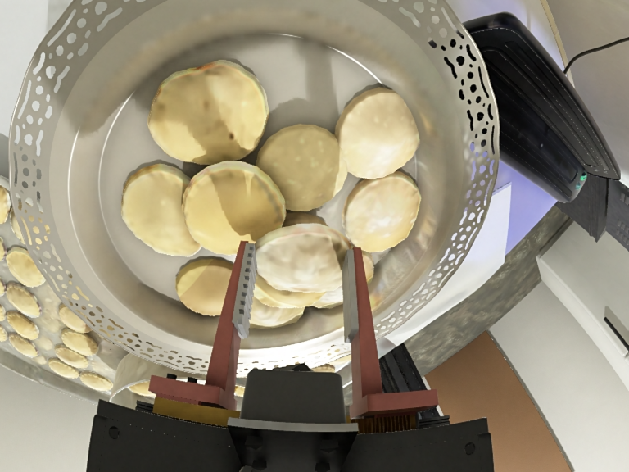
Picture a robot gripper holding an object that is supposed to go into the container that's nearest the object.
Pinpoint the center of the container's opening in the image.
(264, 230)
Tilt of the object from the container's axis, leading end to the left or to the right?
right
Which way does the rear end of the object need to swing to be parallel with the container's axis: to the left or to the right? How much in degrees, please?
15° right
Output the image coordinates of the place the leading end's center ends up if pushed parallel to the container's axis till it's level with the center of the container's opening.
(300, 246)
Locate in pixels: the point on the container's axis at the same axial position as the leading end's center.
(267, 245)
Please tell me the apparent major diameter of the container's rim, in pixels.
379
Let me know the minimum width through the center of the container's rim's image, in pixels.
337
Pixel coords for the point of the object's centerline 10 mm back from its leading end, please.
(305, 277)
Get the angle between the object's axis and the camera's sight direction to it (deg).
53
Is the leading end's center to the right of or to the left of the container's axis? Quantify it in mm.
16.5 mm right
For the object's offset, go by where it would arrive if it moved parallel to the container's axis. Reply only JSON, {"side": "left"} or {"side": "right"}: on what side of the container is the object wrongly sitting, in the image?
{"side": "right"}
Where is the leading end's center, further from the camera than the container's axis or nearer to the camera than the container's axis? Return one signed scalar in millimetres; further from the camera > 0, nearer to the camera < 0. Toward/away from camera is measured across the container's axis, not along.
16.8
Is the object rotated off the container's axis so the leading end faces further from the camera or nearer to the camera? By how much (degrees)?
10° nearer
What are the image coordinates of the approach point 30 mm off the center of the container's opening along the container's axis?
(271, 268)
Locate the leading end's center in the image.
(305, 261)
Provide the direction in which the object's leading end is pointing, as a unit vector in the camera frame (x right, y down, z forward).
[0.00, -0.75, 0.66]
